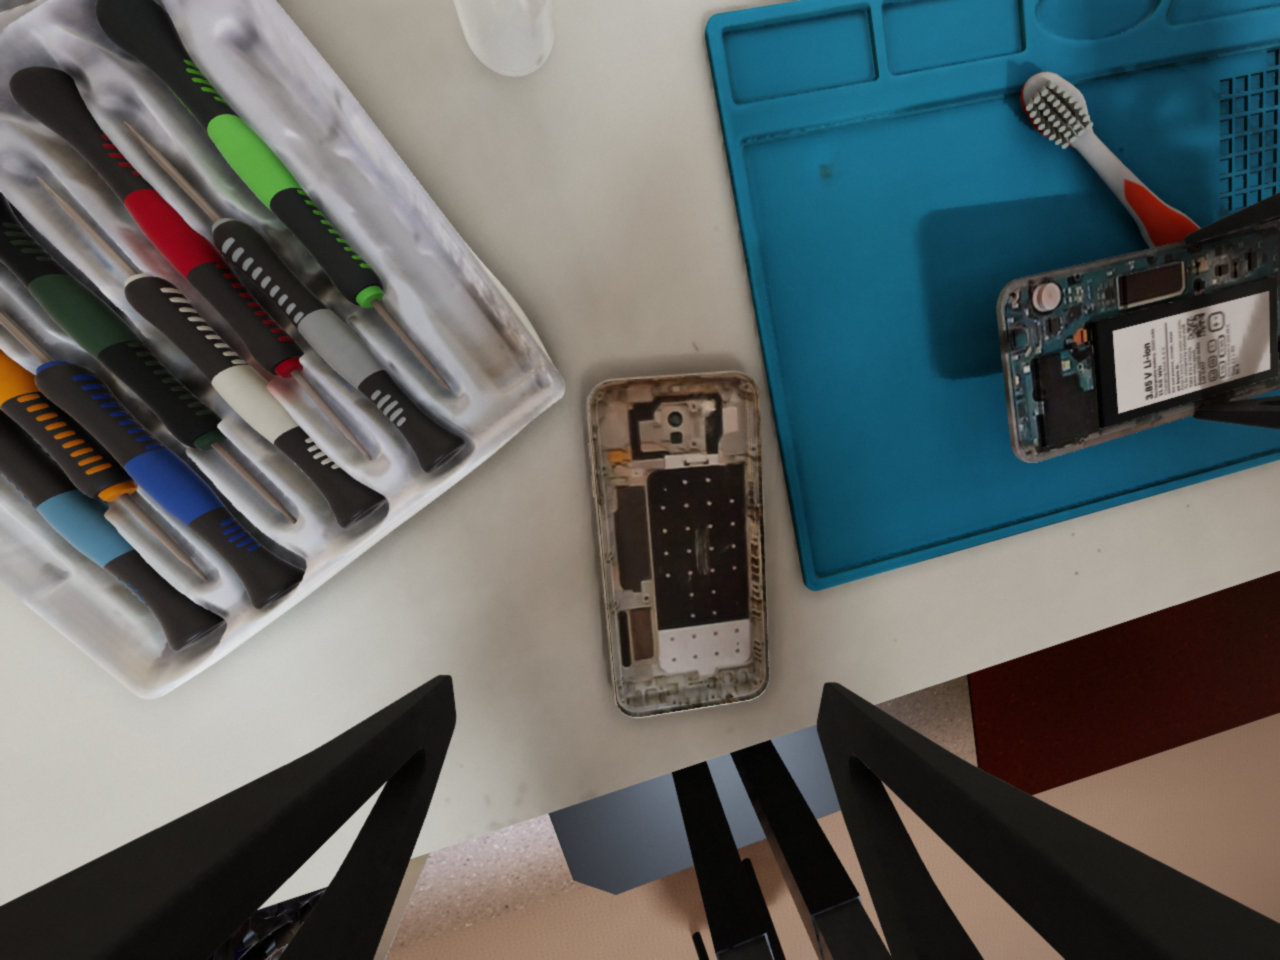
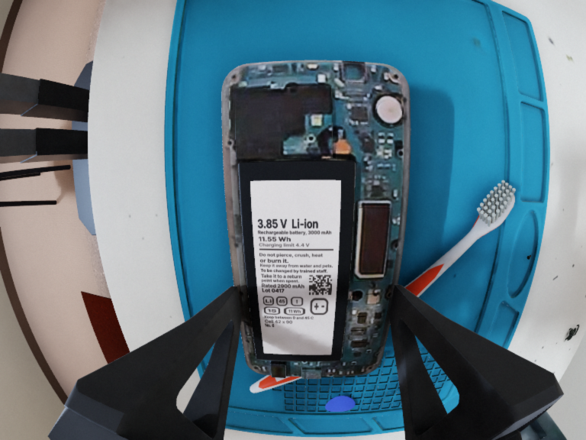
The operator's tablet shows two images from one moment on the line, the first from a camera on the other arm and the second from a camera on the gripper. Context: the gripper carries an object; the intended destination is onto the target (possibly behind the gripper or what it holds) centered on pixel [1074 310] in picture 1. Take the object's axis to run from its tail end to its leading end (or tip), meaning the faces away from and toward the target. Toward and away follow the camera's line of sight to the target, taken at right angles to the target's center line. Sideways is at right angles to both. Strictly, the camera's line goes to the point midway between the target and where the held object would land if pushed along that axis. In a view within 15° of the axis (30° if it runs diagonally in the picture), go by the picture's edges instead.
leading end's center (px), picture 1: (1152, 339)
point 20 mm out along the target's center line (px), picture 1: (1130, 297)
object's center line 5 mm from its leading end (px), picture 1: (1170, 336)
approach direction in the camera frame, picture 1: [-0.12, -0.14, 0.98]
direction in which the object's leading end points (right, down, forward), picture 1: [-0.18, -0.11, 0.98]
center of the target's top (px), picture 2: (353, 228)
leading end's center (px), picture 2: (317, 250)
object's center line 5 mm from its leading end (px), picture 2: (317, 255)
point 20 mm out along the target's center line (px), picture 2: (361, 240)
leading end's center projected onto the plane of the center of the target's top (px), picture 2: (316, 234)
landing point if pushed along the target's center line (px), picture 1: (1082, 349)

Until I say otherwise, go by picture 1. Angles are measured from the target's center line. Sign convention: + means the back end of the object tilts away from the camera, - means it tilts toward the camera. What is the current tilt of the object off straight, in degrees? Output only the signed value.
+3.3

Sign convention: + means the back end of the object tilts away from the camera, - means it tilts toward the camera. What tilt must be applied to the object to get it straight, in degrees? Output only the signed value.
-3.3

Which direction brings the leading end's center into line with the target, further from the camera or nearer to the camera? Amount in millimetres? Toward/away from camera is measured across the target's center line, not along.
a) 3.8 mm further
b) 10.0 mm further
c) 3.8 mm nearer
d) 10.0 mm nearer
c

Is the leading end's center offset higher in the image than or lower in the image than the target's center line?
lower

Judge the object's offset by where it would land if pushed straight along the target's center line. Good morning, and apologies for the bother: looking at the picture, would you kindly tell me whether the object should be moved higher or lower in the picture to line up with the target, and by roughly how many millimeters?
Higher, by 18.0 mm

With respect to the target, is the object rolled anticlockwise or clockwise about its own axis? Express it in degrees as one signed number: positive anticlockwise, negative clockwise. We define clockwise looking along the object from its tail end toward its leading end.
0.6

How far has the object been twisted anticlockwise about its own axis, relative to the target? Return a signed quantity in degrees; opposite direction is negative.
0.6

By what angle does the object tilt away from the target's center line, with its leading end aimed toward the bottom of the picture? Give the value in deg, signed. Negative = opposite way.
1.0
